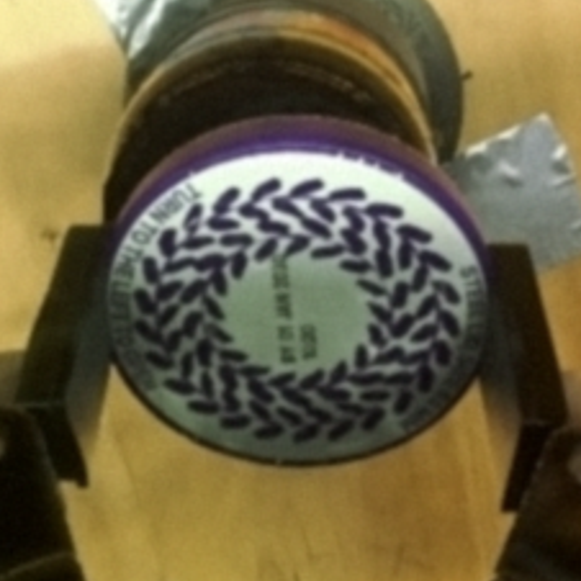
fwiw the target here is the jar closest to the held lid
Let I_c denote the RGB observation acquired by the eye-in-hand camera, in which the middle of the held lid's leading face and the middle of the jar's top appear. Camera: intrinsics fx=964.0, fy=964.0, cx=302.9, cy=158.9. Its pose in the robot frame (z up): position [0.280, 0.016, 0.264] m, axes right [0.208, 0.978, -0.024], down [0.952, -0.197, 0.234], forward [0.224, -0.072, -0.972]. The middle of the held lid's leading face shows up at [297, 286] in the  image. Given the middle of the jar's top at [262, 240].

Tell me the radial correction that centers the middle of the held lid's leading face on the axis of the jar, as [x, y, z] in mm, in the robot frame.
[-7.1, -5.3, 0.0]
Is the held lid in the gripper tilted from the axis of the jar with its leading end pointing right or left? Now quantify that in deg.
2° left
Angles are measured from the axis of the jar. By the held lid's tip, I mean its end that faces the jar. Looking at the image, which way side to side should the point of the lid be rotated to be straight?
Right
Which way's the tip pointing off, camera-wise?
Toward the camera.
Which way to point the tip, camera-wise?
Away from the camera.
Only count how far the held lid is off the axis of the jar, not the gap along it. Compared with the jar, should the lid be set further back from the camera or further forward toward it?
Further forward
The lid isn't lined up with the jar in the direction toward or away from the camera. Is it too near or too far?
Too far
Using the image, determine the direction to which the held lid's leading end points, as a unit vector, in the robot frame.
[-0.23, 0.04, -0.97]
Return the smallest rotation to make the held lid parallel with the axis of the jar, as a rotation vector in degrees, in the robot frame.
[-3, -13, 0]
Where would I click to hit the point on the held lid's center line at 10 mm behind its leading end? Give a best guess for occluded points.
[296, 321]
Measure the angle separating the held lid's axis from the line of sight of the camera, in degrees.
34
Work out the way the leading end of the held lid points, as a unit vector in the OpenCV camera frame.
[0.02, -0.45, 0.89]
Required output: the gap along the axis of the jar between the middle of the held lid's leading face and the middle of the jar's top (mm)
7.7
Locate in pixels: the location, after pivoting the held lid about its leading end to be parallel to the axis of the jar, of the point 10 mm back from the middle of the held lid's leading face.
[296, 308]
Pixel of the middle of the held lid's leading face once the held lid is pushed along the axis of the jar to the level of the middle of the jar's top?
[299, 270]
